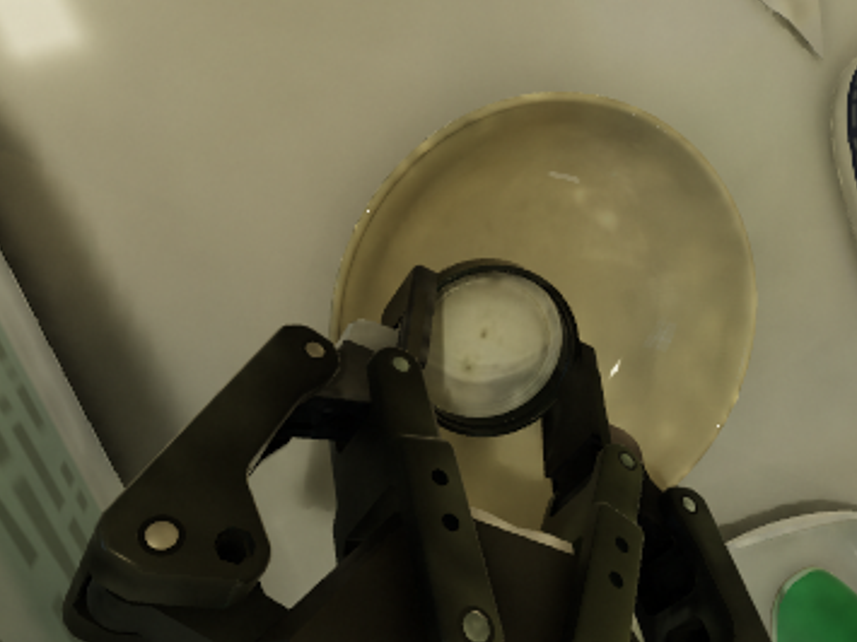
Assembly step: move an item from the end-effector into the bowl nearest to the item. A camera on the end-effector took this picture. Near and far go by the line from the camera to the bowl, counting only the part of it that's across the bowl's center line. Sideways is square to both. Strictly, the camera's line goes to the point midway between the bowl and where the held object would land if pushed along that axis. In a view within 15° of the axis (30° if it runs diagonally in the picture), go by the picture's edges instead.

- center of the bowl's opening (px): (566, 333)
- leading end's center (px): (483, 341)
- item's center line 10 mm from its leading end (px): (490, 351)
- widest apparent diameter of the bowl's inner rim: 449 px
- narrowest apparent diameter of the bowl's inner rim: 401 px
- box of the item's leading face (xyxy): [396, 257, 565, 419]
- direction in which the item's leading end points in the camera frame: [-0.24, -0.26, 0.94]
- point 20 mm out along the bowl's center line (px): (595, 347)
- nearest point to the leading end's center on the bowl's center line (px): (573, 336)
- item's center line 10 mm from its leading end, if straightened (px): (494, 348)
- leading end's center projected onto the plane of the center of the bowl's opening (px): (478, 337)
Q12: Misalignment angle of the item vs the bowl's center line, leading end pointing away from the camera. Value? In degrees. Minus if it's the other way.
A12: +3
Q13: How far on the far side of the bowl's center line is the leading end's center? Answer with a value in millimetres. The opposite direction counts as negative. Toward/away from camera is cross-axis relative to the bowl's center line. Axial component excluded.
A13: -25.0
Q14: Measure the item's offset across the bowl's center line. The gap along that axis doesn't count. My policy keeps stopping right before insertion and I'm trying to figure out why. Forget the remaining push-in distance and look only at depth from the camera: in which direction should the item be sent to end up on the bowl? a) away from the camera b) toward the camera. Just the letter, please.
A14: a
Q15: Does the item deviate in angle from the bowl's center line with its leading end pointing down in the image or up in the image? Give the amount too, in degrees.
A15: up, 6°
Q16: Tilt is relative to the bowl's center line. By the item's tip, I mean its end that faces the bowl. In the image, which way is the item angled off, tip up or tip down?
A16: Tip up
